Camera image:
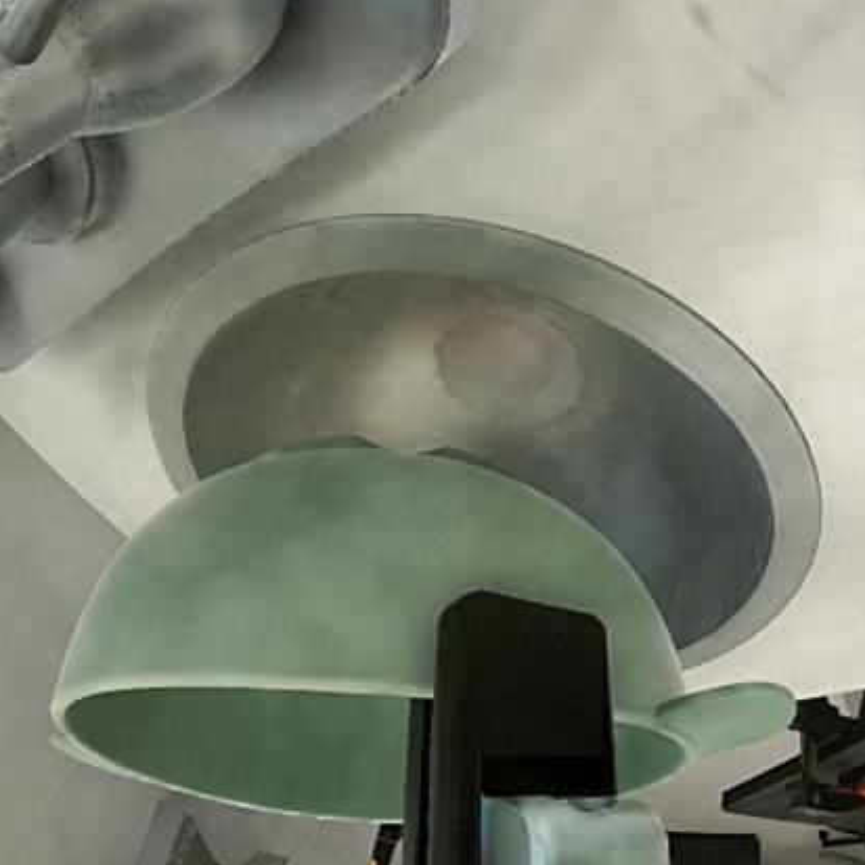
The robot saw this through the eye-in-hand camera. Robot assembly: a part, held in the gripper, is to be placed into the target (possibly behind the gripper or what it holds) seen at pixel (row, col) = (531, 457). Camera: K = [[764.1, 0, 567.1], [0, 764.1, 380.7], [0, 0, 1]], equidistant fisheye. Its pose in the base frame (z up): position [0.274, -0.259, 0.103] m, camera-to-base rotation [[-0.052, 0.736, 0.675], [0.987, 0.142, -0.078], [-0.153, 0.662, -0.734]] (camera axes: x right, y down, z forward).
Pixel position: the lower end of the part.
[385, 532]
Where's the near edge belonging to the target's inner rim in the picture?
[554, 302]
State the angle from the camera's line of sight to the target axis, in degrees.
56
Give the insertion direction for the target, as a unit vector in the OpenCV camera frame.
[0.15, -0.66, 0.73]
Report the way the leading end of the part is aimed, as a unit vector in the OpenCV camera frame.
[-0.07, -0.75, 0.65]
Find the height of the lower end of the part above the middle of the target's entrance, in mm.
11
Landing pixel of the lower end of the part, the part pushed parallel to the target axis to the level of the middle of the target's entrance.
[399, 495]
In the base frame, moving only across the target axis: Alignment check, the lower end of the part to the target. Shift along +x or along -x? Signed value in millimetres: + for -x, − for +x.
-10
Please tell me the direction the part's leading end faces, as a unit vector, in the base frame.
[-0.11, -0.23, -0.97]
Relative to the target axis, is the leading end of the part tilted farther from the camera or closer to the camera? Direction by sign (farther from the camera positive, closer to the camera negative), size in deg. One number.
-3
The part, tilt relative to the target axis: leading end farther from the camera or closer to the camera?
closer
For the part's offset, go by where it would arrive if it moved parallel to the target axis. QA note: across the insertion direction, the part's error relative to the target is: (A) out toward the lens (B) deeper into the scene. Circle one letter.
A
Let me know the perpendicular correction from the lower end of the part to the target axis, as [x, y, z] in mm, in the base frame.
[9.7, 13.4, 0.0]
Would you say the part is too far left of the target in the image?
Yes
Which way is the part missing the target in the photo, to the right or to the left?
It's missing it to the left.
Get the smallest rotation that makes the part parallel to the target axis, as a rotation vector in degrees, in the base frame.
[13, -6, 0]
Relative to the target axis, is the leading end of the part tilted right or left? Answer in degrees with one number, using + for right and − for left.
-14
